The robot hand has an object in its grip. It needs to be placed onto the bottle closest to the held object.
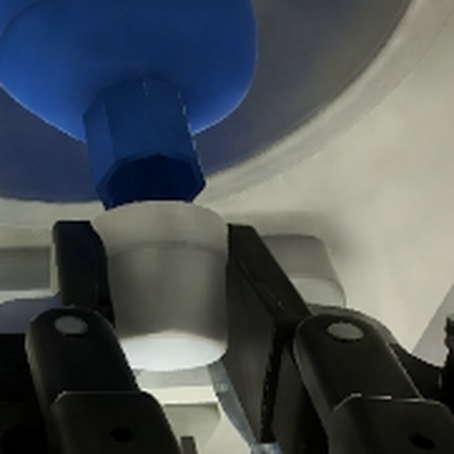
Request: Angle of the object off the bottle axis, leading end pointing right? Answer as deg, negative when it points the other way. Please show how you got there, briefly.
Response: Leading end at x=155, y=230
20 mm back along its center line: x=162, y=337
If it were straight, that would be at x=177, y=323
The difference has a component of 17.8 px left
At about 5.96 px/mm, that's 17.8 / 5.96 = 3.0 mm
Its tail end leans asin(3.0 / 20) = 9° that way, so its leading end points right
Answer: 9
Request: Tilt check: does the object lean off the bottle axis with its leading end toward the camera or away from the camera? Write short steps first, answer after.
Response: If it were straight, the object would be seen about 52° from end-on
It's seen about 66° from end-on
Its tail end leans 66 - 52 = 14° away from the camera, so its leading end points toward the camera
Answer: Toward
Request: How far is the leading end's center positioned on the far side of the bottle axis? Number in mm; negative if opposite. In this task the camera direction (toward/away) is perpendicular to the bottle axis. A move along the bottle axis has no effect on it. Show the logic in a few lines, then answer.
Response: Leading end at x=155, y=230, bottle at x=150, y=187
Gap along the axis ≈ 3.9 mm
Pushed straight on, it lands at x=152, y=213
Its miss has a component of 26.4 px away from the camera
Scale that way ≈ 3.52 px/mm
Offset = 26.4 / 3.52 = 7.5 mm
Answer: 7.5
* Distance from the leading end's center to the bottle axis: 7.6 mm
